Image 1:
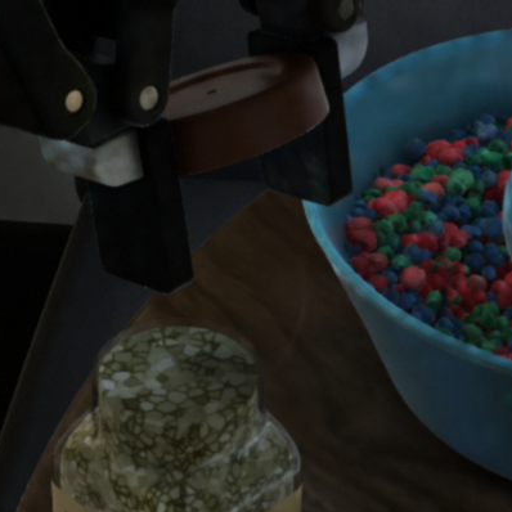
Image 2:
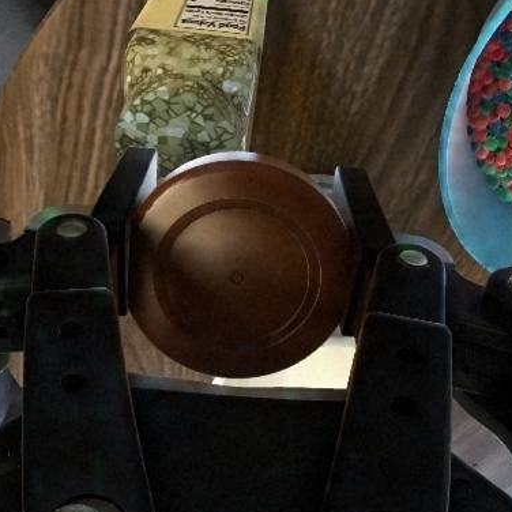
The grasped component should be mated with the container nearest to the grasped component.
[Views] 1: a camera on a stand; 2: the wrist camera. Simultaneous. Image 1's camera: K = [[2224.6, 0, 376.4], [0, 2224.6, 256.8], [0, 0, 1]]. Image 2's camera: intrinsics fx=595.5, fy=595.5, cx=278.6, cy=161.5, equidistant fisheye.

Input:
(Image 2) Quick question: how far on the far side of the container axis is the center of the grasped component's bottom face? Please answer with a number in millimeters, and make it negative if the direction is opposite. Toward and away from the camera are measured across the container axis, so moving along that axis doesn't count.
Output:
-9.2
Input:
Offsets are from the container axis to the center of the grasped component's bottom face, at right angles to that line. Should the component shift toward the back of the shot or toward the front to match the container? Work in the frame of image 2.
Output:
Toward the back
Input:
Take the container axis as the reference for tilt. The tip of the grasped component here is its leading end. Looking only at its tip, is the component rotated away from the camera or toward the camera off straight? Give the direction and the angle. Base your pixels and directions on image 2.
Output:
Away from the camera, 26°
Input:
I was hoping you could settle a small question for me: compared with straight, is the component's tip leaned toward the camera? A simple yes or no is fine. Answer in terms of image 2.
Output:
No
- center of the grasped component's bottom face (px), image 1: (228, 140)
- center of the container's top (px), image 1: (178, 370)
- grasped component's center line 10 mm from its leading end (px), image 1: (213, 95)
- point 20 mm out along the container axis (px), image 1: (178, 294)
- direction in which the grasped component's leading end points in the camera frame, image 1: [0.28, 0.91, 0.29]
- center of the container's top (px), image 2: (172, 149)
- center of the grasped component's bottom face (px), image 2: (238, 259)
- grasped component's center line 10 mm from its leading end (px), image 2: (237, 276)
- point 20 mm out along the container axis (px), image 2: (159, 195)
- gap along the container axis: 45.4 mm
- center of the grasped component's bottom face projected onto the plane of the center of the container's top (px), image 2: (251, 136)
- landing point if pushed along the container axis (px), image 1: (225, 314)
